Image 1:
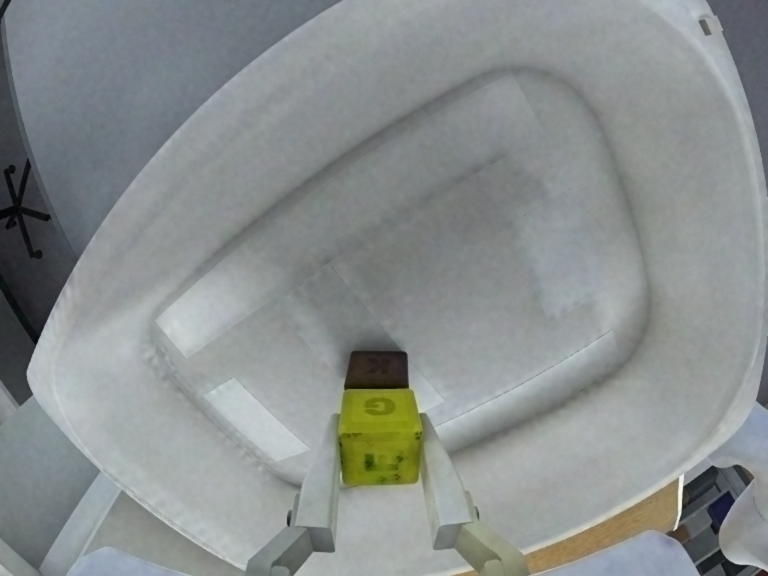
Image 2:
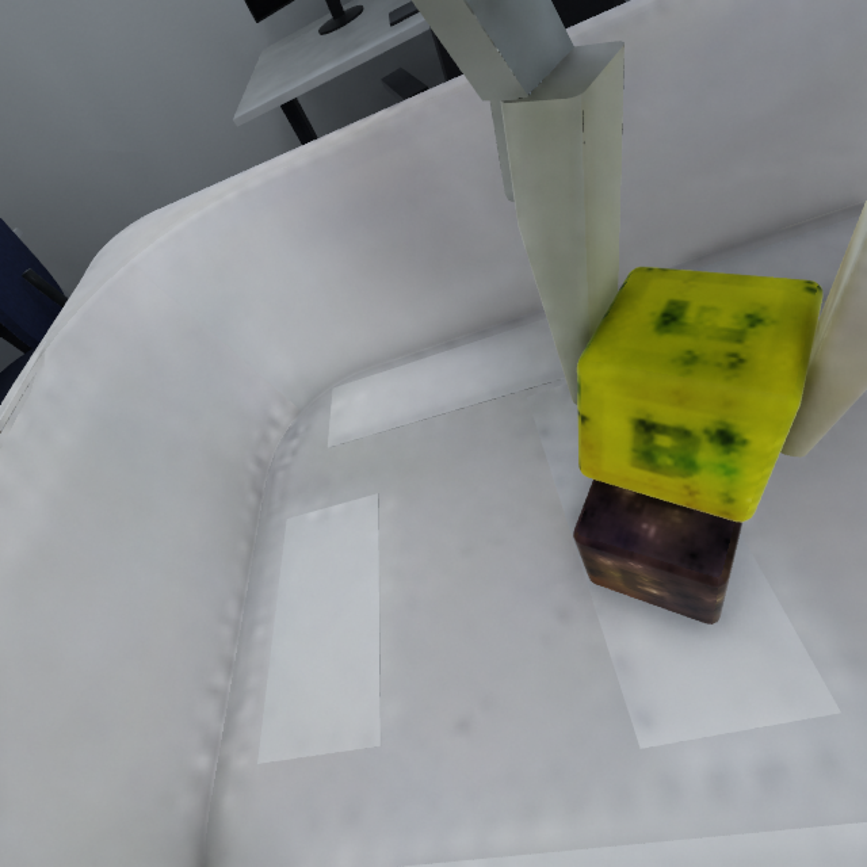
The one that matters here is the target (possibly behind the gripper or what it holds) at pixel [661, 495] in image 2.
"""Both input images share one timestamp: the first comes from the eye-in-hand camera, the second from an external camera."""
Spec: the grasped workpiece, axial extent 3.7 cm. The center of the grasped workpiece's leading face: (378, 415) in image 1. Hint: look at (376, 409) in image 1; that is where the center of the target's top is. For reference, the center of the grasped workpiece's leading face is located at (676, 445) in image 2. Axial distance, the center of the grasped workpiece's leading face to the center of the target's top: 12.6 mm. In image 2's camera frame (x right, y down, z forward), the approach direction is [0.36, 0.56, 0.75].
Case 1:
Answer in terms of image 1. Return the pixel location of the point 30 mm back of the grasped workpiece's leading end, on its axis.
(380, 452)
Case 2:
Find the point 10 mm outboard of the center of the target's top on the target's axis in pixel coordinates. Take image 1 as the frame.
(375, 421)
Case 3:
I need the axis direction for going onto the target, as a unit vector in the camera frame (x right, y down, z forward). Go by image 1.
[0.03, -0.40, 0.92]
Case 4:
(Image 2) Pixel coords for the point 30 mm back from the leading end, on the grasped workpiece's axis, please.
(695, 345)
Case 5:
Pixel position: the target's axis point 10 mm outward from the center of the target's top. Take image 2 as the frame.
(660, 475)
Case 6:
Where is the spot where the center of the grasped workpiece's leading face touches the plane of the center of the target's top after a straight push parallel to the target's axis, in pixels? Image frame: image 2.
(676, 471)
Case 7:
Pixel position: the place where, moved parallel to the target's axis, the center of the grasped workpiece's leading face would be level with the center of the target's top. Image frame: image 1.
(379, 400)
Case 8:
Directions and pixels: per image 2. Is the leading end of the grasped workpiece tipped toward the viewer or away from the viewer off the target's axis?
toward
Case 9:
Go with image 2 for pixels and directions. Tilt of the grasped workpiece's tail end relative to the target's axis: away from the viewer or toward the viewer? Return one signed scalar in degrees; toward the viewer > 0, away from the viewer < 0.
-9
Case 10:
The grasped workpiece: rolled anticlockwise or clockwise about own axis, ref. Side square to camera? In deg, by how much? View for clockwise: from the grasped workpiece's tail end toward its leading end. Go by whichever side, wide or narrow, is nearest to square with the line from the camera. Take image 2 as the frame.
clockwise, 7°
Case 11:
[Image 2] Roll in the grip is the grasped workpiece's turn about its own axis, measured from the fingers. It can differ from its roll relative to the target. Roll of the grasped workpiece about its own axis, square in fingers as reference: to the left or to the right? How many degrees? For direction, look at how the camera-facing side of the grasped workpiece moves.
right, 1°
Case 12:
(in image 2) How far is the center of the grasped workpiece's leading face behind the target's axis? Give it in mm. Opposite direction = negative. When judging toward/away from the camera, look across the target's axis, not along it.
7.0
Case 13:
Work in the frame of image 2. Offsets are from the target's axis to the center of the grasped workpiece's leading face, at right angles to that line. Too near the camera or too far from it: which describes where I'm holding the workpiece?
Too far from it.
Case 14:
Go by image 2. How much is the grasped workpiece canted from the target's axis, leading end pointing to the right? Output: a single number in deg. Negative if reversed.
-7
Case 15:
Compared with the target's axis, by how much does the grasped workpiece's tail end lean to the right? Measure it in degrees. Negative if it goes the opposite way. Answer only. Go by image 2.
7
